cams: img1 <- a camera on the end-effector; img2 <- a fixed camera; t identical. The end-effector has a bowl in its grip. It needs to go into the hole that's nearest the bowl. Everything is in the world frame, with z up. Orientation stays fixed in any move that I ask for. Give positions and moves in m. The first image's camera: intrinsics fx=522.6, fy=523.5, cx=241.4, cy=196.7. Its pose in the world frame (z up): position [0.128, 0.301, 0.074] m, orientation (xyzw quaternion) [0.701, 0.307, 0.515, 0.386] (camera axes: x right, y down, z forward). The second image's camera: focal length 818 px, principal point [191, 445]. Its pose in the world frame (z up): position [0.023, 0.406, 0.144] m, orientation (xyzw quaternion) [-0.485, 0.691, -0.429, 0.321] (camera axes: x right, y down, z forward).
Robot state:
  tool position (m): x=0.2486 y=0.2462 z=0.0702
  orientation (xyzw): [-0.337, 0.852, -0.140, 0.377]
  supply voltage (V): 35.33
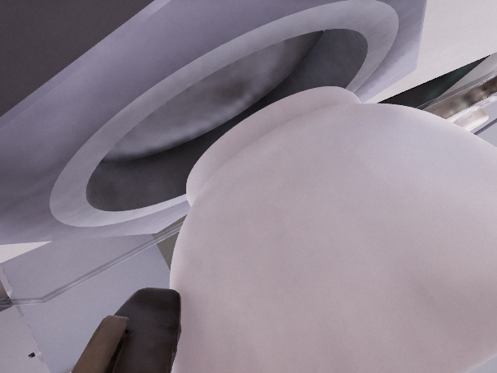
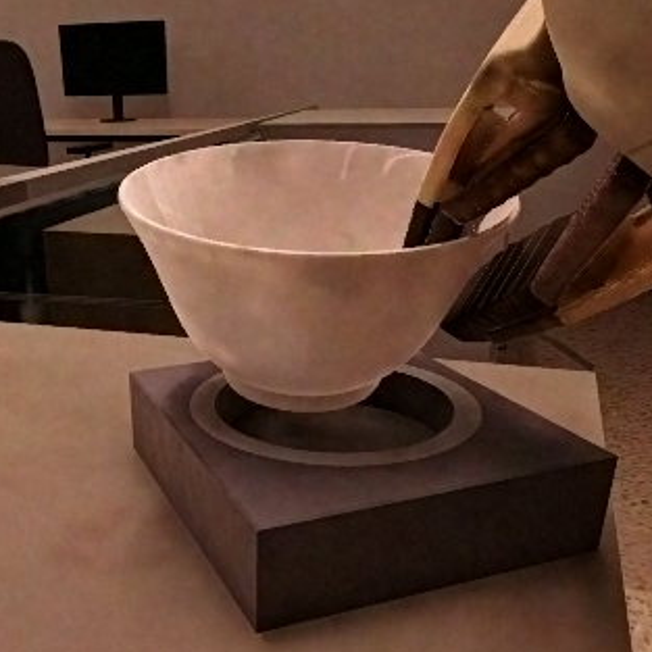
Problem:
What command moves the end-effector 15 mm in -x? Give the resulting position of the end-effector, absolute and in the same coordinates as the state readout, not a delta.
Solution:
x=0.2336 y=0.2462 z=0.0702
